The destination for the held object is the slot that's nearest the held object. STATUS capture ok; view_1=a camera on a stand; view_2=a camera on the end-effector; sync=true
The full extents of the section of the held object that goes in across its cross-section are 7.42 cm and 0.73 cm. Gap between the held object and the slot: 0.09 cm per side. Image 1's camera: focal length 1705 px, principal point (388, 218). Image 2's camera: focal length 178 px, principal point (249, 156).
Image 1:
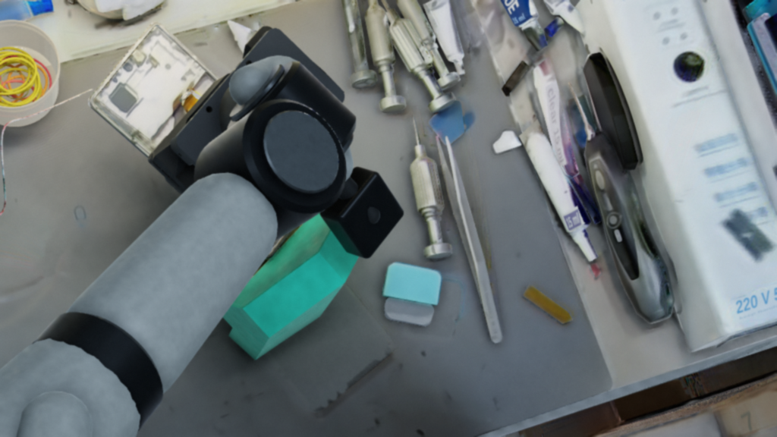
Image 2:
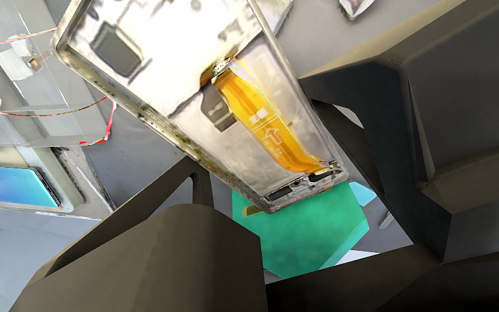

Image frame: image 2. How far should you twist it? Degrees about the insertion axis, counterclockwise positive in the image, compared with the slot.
-5

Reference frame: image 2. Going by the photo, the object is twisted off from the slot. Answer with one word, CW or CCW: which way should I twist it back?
CW

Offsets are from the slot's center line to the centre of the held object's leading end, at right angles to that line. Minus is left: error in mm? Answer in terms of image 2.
21.4 mm

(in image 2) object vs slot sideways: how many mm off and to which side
21.4 mm, right

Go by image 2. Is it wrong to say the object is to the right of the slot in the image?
No

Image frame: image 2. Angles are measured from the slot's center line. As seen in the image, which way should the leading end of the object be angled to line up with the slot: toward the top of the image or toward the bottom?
top

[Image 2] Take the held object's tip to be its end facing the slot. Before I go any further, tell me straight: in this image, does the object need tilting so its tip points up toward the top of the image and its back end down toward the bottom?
Yes

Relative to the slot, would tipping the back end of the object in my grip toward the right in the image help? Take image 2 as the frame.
Yes
